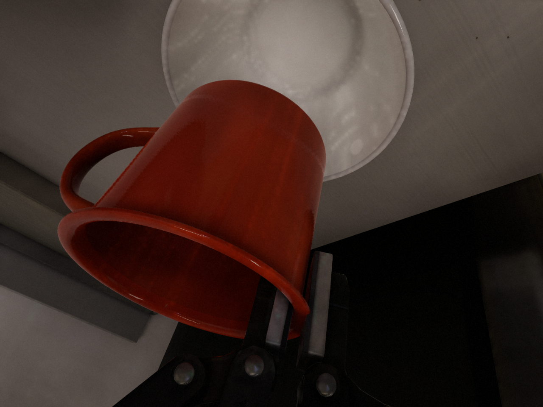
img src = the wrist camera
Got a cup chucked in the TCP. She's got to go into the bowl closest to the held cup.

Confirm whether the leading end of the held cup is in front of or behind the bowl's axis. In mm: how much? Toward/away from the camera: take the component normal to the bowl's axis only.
15.9 mm behind
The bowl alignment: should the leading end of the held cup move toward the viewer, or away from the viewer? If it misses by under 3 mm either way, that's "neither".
Toward
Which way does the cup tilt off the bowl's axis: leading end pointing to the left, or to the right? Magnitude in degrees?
0.7° right
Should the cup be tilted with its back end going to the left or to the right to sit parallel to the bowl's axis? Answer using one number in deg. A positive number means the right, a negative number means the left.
0.7
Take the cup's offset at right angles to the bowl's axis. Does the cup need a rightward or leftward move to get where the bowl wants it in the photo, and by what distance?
Rightward, 3.4 mm
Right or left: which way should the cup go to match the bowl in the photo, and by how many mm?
Right, 3.4 mm
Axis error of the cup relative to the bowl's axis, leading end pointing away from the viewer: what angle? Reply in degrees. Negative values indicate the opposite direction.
-1.7
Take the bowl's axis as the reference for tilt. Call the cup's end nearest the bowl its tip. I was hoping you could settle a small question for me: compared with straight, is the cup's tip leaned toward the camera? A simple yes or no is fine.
Yes
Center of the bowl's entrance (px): (278, 97)
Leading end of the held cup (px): (250, 148)
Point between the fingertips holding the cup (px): (307, 259)
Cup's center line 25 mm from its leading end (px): (234, 183)
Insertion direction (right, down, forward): [0.24, -0.75, 0.62]
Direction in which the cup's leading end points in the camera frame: [0.26, -0.76, 0.60]
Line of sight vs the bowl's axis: 33.7°
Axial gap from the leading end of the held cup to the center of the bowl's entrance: 27.5 mm
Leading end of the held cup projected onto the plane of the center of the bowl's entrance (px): (263, 117)
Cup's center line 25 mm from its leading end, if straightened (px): (235, 183)
